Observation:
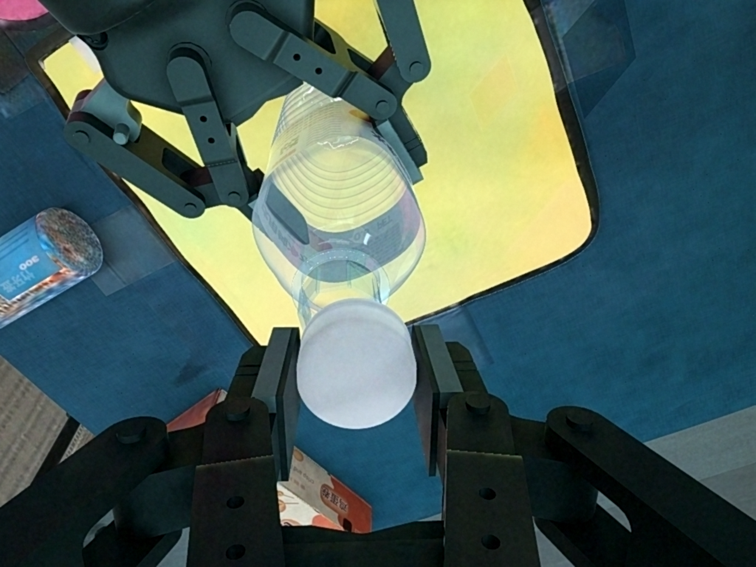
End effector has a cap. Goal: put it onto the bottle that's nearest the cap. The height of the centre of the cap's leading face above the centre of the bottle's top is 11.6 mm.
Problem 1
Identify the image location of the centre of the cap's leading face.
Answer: [356, 349]

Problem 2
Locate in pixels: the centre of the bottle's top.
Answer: [341, 320]

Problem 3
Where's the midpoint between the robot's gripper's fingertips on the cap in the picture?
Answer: [356, 367]

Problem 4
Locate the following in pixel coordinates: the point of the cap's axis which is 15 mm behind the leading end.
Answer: [356, 374]

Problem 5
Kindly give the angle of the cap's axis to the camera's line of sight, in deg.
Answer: 26°

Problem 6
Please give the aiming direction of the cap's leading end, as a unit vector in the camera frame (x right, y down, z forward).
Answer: [-0.05, -0.32, 0.95]

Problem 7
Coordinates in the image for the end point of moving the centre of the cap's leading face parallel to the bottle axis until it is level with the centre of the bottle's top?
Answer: [355, 325]

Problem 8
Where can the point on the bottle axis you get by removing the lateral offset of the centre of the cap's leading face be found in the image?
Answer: [341, 345]

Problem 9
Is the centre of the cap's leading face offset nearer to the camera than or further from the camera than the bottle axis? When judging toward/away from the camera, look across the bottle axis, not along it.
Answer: Further

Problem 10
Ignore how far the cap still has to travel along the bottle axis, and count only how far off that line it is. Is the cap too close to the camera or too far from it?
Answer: Too far

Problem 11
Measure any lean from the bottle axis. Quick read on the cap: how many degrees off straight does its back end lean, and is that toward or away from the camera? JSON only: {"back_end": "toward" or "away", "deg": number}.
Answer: {"back_end": "toward", "deg": 14}

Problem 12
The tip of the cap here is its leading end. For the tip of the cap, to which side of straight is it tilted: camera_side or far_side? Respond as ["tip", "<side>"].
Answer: ["tip", "far_side"]

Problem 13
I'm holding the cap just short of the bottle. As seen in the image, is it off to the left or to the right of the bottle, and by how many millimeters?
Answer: To the right, 4 mm
